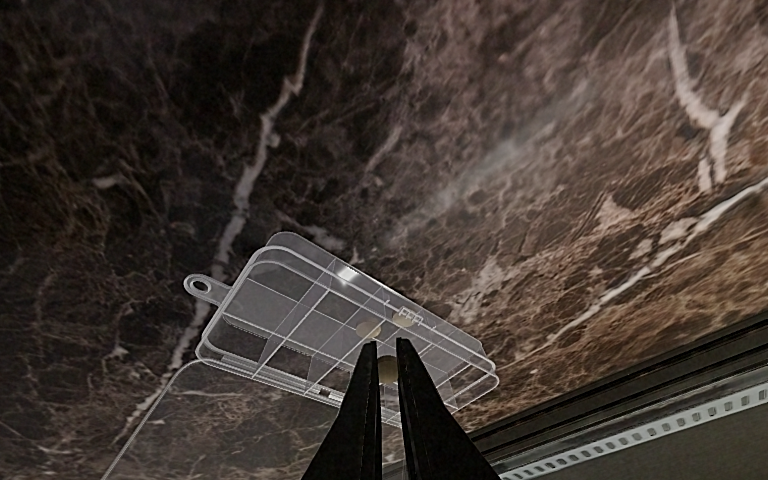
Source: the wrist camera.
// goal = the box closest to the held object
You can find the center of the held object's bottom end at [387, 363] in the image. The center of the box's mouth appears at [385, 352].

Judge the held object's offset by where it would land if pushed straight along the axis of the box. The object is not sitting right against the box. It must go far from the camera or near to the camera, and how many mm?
Near to the camera, by 4.5 mm.

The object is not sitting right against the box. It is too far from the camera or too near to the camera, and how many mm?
Too far from the camera, by 4.5 mm.

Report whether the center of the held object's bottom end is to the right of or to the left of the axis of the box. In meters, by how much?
0.0001 m right

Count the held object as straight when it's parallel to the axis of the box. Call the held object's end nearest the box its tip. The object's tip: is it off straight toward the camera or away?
Away, by 12°.

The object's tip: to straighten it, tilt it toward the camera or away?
Toward, by 12°.

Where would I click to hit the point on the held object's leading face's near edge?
[386, 352]

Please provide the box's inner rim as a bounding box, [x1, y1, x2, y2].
[341, 319, 431, 378]

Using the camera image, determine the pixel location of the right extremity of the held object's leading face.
[401, 362]

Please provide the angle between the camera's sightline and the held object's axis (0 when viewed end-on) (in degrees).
45

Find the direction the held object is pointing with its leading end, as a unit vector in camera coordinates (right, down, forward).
[-0.04, -0.30, 0.95]

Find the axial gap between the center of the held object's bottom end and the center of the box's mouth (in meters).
0.0024

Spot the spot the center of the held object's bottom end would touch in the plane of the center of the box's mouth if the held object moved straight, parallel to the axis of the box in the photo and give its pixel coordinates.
[386, 358]
